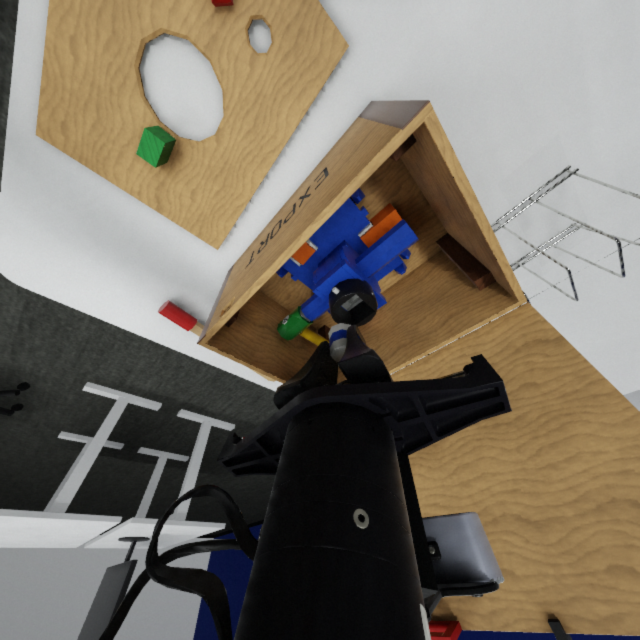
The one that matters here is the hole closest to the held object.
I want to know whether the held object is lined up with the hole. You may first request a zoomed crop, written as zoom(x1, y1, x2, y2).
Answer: zoom(270, 270, 400, 400)
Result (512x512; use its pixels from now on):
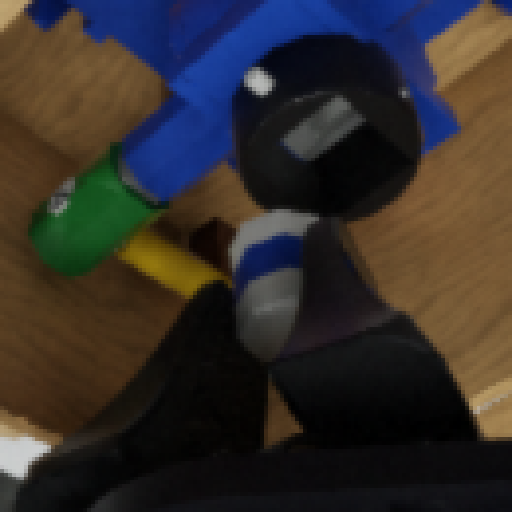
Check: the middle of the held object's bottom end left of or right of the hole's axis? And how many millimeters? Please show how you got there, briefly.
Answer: Leading end at (280, 238), hole at (332, 163)
Gap along the axis ≈ 18.2 mm
Pushed straight in, it lands at (271, 187)
Its miss has a component of 64.6 px left
Scale that way ≈ 4.08 px/mm
Offset = 64.6 / 4.08 = 15.8 mm
Final answer: left, 15.8 mm
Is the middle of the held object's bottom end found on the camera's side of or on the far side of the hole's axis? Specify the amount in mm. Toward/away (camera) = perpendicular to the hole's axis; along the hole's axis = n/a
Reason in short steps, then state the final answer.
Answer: Leading end at (280, 238), hole at (332, 163)
Gap along the axis ≈ 18.2 mm
Pushed straight in, it lands at (271, 187)
Its miss has a component of 11.0 px away from the camera
Scale that way ≈ 3.0 px/mm
Offset = 11.0 / 3.0 = 3.7 mm
Final answer: far side, 3.7 mm
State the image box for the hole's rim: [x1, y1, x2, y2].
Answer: [248, 94, 415, 223]
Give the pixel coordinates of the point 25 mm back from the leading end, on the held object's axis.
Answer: (291, 321)
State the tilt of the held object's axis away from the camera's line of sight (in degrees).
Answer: 46 deg
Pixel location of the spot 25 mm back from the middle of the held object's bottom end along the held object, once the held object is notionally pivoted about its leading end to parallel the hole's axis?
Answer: (294, 320)
